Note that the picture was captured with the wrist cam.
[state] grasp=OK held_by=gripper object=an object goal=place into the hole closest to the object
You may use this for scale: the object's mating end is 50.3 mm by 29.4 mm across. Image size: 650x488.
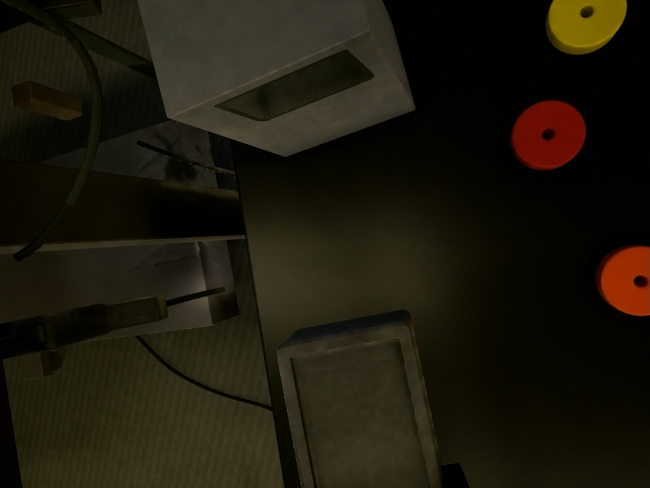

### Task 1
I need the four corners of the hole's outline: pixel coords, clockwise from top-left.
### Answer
[222, 104], [346, 51], [367, 78], [260, 121]

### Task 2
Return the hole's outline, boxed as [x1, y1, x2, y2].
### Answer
[222, 51, 367, 121]

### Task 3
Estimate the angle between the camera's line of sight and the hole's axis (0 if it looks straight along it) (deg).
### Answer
68.6

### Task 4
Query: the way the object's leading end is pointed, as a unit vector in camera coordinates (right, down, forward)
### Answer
[-0.20, -0.98, 0.01]

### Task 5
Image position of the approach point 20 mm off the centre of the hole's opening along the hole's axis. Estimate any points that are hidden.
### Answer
[310, 137]

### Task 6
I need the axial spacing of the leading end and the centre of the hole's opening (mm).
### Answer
96.2

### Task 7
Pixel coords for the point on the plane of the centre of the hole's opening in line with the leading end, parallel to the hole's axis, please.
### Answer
[281, 81]

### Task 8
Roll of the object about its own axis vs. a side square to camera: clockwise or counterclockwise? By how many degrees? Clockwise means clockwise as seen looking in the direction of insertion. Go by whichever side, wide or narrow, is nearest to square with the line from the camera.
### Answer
4.6 degrees counterclockwise

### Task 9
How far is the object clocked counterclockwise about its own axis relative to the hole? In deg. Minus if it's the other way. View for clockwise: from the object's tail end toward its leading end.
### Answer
-14.1

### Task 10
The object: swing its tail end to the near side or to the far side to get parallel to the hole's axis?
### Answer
near side

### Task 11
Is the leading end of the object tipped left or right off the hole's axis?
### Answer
right

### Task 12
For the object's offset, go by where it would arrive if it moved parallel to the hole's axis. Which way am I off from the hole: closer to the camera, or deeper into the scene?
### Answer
Closer to the camera.

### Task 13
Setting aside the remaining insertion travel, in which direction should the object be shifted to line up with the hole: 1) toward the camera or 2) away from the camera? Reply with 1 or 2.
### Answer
2

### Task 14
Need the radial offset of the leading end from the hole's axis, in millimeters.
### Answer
14.6
